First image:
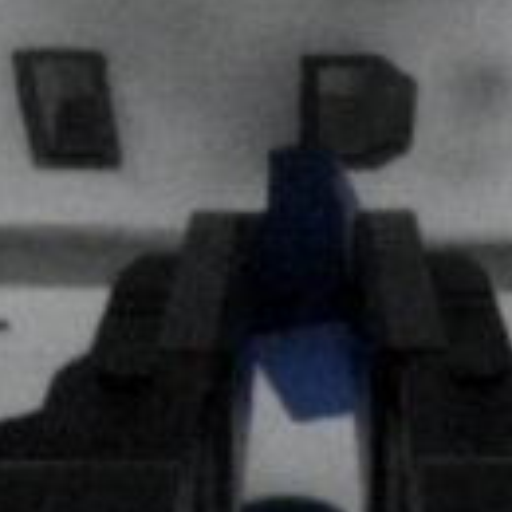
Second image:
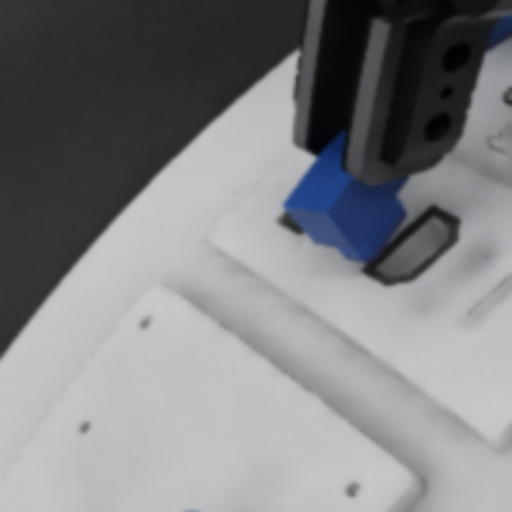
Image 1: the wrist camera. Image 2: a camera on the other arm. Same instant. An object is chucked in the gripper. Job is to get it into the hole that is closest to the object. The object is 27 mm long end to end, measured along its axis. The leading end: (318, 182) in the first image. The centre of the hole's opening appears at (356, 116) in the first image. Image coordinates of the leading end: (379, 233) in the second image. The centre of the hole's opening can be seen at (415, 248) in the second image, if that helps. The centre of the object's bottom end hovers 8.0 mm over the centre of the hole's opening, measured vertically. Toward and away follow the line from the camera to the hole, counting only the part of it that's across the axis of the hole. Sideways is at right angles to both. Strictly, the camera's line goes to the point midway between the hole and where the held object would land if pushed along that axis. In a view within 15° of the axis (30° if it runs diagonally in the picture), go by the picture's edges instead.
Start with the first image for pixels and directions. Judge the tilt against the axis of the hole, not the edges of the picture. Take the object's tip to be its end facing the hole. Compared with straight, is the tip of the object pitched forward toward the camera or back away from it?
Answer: The tip is pitched forward toward the camera.
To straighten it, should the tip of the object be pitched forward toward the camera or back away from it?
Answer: The tip should be pitched back away from the camera.
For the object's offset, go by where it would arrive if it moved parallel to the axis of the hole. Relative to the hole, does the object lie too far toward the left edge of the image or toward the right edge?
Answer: It lies too far toward the left edge.
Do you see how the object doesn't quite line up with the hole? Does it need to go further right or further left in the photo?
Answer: It needs to go further right.
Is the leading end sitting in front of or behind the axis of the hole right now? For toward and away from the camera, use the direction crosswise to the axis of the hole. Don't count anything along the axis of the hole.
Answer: behind
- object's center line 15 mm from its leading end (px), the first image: (318, 285)
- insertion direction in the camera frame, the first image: [0.00, -0.69, 0.72]
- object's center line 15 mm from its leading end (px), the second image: (353, 198)
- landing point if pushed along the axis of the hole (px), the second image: (390, 251)
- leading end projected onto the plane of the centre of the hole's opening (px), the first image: (319, 133)
